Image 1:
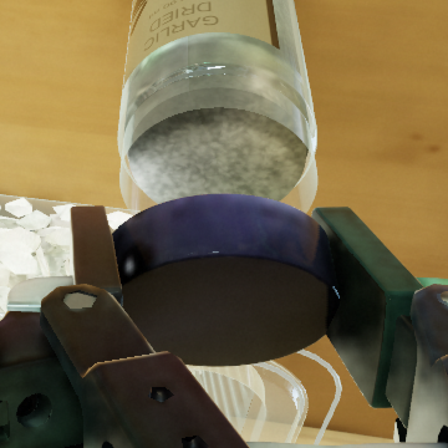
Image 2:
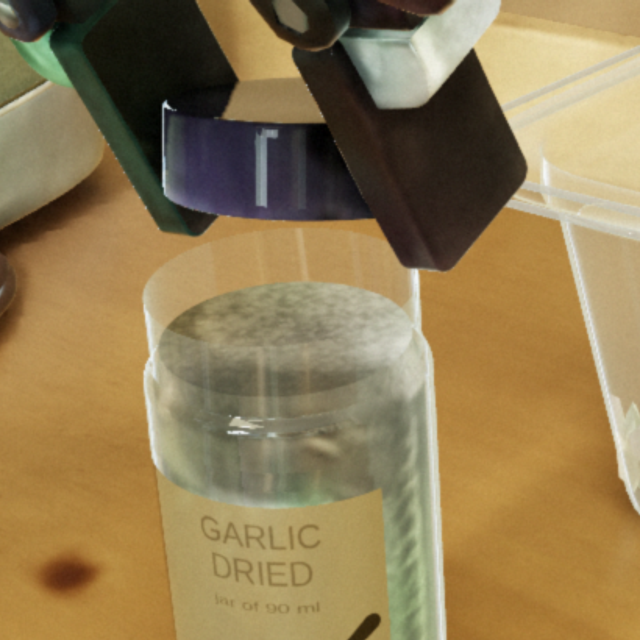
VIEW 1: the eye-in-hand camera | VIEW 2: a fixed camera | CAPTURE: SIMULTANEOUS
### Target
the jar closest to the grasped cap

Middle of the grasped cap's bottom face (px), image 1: (214, 258)
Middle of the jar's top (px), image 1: (215, 158)
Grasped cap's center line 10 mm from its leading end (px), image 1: (218, 303)
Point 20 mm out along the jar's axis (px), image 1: (217, 225)
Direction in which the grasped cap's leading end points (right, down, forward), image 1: [0.07, -0.76, 0.65]
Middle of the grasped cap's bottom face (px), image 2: (319, 188)
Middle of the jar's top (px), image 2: (284, 335)
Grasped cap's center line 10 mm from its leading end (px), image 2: (319, 118)
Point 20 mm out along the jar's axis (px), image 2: (273, 207)
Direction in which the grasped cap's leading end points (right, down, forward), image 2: [0.03, 0.96, 0.29]
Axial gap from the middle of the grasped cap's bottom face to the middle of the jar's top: 19 mm
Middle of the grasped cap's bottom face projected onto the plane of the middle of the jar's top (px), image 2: (328, 309)
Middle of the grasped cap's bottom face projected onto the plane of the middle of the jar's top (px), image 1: (212, 193)
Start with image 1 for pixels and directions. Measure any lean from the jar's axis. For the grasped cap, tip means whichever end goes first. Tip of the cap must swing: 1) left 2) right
2
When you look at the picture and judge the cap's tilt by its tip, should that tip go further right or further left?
The tip should go further right.
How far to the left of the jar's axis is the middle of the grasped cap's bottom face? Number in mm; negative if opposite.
1
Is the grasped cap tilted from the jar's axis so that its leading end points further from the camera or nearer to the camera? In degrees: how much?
Nearer, 11 deg
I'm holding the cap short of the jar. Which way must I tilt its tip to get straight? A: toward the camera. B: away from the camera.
B
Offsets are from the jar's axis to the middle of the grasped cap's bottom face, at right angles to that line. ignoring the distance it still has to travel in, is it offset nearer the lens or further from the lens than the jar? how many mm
further from the lens, 10 mm
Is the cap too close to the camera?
No.
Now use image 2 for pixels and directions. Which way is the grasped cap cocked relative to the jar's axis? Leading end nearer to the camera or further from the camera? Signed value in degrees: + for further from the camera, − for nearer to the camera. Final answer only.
-11
